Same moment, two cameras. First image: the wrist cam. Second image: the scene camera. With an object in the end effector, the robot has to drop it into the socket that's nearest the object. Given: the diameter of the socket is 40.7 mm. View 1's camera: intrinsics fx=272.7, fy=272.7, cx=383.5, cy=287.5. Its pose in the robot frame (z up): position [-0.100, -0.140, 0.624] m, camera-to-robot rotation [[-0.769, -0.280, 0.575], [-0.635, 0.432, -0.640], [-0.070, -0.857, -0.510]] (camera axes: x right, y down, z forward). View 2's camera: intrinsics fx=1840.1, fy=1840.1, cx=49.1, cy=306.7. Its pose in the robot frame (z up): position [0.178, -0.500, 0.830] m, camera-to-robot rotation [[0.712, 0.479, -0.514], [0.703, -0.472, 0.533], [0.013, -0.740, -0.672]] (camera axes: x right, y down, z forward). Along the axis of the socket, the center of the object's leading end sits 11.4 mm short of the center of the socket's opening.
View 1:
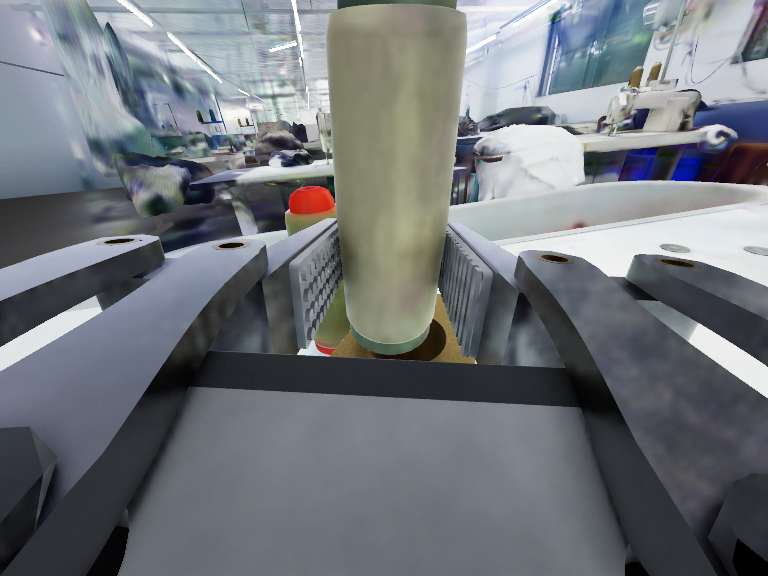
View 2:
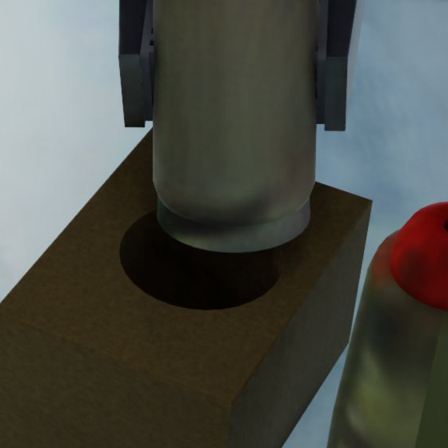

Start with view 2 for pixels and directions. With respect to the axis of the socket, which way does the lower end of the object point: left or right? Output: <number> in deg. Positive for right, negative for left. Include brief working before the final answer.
Lower end at x=233, y=213
50 mm back along its center line: x=235, y=24
If it were straight, that would be at x=250, y=42
The difference has a component of 16.6 px left
At about 4.4 px/mm, that's 16.6 / 4.4 = 3.8 mm
Its back end leans asin(3.8 / 50) = 4° that way, so its lower end points right
So: 4
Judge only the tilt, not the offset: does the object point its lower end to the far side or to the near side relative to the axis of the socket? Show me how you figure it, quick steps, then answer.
If it were straight, the object would be seen about 51° from end-on
It's seen about 60° from end-on
Its back end leans 60 - 51 = 9° to the far side, so its lower end points to the near side
So: Near side
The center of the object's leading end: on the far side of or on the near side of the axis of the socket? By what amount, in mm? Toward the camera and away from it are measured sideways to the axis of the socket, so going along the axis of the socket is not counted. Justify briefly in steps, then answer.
View 2: lower end at x=233, y=213, socket at x=201, y=254
View 1: lower end at x=389, y=321, socket at x=404, y=335
Let g be the gap along the axis, d the offset away from view 2's camera, and s the offset to the right in view 2
s ≈ 6.8 mm
In view 2 it looks 10.7 mm out along the axis: 0.76 g + 0.65 d - 0.01 s = 10.7
In view 1 it looks 6.6 mm out along the axis: 0.76 g - 0.65 d = 6.6
Solving: g = 11.4 mm, d = 3.2 mm
So: 3.2 mm to the far side
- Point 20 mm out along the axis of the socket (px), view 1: x=403, y=302
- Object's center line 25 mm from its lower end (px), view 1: x=390, y=280
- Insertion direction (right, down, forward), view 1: [0.07, 0.86, 0.51]
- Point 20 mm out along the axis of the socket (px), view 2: x=207, y=191
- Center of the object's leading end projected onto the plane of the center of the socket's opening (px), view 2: x=229, y=249
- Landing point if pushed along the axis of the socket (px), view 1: x=391, y=340
